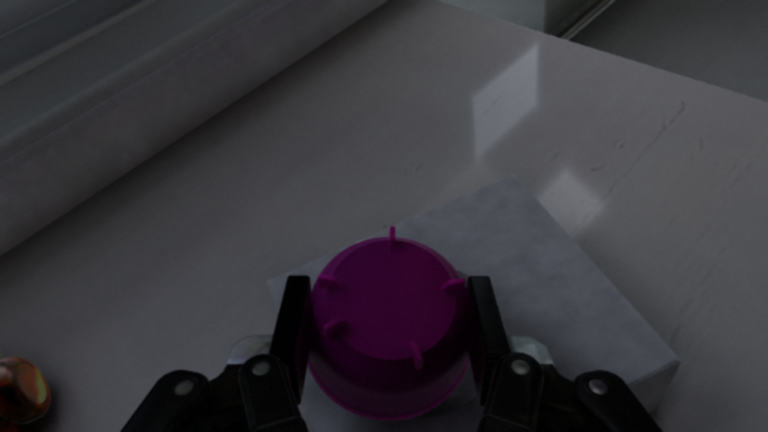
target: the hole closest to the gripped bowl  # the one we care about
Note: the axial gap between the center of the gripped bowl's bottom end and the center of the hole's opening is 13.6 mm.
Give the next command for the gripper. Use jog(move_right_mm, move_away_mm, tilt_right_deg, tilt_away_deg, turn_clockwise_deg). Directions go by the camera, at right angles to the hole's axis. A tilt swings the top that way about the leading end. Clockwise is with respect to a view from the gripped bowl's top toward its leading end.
jog(10.9, 3.9, -9, 12, 0)
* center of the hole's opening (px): (419, 333)
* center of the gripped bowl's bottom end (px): (387, 332)
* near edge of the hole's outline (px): (445, 413)
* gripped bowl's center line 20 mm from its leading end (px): (390, 310)
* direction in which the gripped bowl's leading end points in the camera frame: [-0.03, 0.54, 0.84]
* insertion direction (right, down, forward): [0.18, 0.65, 0.74]
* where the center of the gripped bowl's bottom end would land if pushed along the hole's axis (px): (394, 351)
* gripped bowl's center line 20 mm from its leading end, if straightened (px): (377, 302)
